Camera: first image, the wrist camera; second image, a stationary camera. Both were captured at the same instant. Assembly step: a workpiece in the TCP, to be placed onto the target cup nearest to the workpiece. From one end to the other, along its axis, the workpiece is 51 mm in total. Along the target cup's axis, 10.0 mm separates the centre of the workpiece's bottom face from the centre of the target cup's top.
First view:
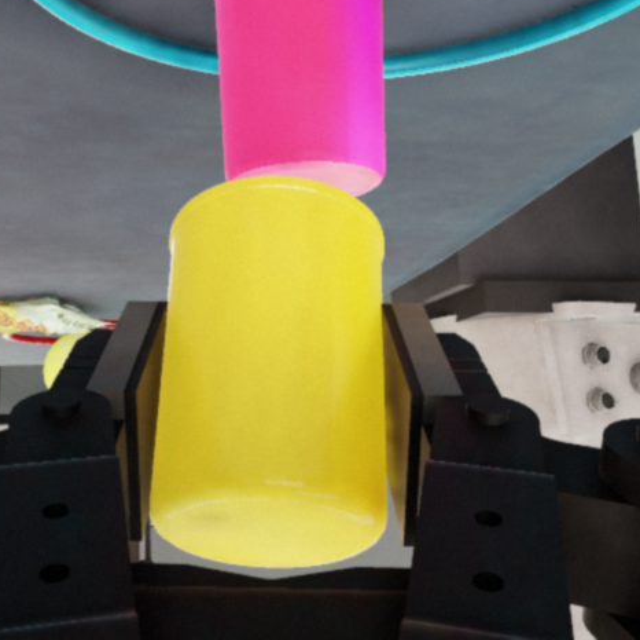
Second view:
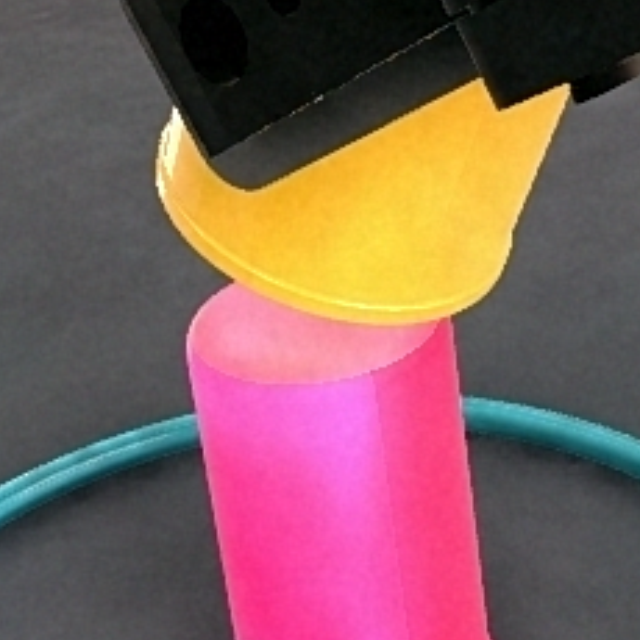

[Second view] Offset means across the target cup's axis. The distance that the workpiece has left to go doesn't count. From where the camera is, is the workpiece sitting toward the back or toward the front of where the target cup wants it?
back
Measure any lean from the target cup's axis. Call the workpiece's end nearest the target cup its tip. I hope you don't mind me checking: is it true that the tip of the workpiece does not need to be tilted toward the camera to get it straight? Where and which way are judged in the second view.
No
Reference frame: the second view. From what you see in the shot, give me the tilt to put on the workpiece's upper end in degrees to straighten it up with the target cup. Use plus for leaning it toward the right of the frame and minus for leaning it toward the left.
-20°
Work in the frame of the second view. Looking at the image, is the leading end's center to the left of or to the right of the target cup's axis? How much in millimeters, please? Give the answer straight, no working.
right, 4 mm
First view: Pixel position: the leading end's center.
(276, 243)
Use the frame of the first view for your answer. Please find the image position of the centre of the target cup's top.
(305, 187)
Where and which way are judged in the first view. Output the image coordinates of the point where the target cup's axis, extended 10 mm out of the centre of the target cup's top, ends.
(307, 242)
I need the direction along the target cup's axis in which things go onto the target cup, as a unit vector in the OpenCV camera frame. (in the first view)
[-0.03, -0.98, 0.21]
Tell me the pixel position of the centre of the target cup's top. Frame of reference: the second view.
(314, 310)
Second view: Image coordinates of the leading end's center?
(335, 202)
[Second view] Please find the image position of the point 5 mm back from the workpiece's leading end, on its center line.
(347, 162)
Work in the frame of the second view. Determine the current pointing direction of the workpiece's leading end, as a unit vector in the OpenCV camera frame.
[-0.26, 0.64, 0.72]
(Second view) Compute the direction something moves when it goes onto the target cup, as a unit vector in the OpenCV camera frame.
[0.11, 0.79, 0.60]
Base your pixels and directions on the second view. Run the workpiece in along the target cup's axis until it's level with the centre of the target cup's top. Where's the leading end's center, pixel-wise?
(346, 288)
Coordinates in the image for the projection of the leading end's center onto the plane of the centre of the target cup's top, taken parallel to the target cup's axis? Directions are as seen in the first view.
(274, 188)
